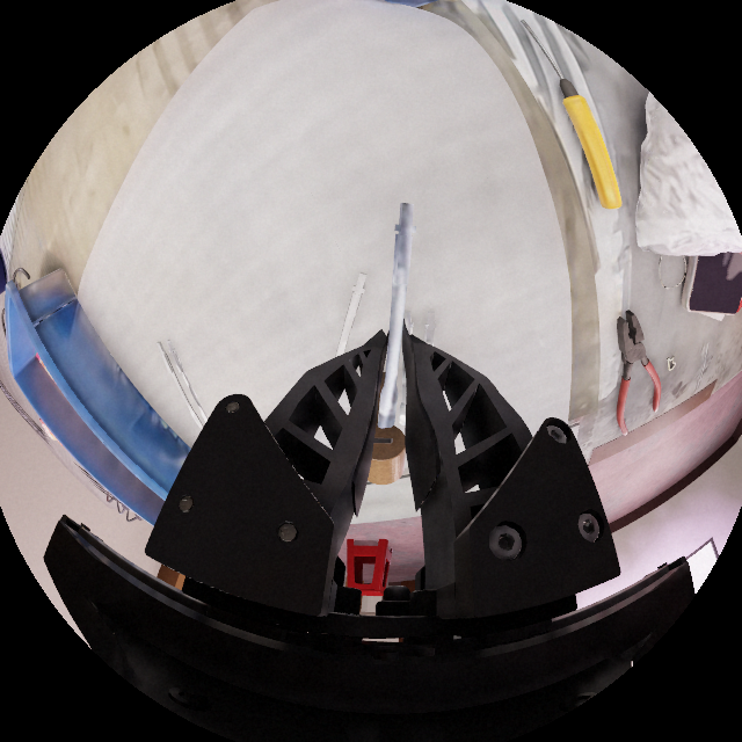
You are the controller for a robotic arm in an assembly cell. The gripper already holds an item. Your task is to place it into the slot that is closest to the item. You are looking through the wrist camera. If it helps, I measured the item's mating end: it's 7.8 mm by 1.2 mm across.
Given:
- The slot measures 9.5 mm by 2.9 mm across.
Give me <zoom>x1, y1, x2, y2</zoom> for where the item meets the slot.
<zoom>310, 370, 430, 490</zoom>
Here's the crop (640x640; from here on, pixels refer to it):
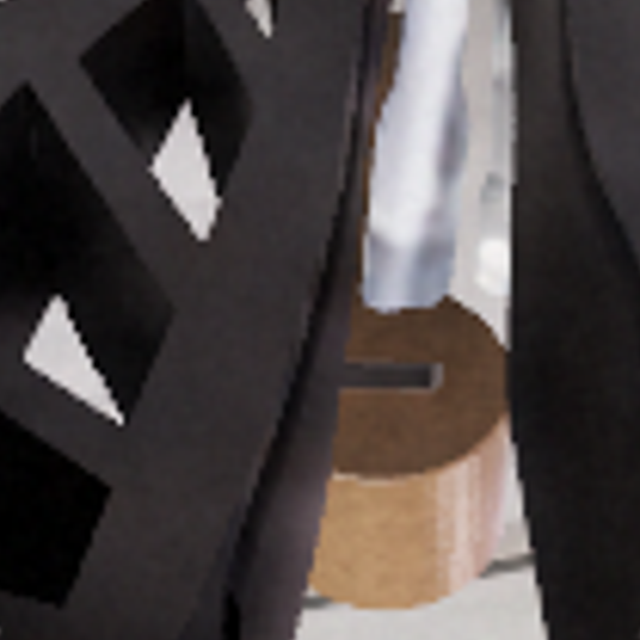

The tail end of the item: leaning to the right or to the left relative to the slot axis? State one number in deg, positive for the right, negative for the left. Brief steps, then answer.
Leading end at [405, 306]
20 mm back along its center line: [425, 115]
If it were straight, that would be at [402, 131]
The difference has a component of 24.7 px to the right
At about 12.71 px/mm, that's 24.7 / 12.71 = 1.9 mm
Its tail end leans asin(1.9 / 20) = 5° that way, so its leading end points to the left
Answer: 5

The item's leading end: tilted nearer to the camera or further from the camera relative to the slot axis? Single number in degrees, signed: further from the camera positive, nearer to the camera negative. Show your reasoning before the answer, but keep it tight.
Leading end at [405, 306]
20 mm back along its center line: [425, 115]
If it were straight, that would be at [402, 131]
The difference has a component of 17.5 px further from the camera
At about 8.17 px/mm, that's 17.5 / 8.17 = 2.1 mm
Its tail end leans asin(2.1 / 20) = 6° that way, so its leading end points nearer to the camera
Answer: -6

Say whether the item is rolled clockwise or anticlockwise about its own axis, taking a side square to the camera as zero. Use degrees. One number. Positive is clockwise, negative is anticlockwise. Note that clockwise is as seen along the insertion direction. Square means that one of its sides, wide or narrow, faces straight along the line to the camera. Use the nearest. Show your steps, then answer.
Across its leading end, its midline runs from [361, 310] to [448, 301]
Square to the camera, that would run from [360, 301] to [449, 310]
So it's rolled about 18° anticlockwise
Answer: -18

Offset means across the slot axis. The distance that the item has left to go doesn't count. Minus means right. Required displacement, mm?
2.1 mm

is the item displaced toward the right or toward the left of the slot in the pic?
toward the right

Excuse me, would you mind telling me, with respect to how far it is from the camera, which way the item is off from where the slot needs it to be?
Too near the camera

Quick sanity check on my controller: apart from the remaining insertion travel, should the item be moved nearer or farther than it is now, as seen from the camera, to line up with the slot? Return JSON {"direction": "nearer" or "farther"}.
{"direction": "farther"}

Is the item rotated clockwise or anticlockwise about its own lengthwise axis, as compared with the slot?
anticlockwise

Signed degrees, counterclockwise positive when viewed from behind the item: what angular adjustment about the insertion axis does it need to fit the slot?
-15
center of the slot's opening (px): [383, 375]
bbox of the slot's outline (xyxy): [332, 363, 433, 388]
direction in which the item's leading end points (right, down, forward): [-0.05, 0.87, 0.49]
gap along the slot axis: 13.1 mm
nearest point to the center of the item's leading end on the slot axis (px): [380, 281]
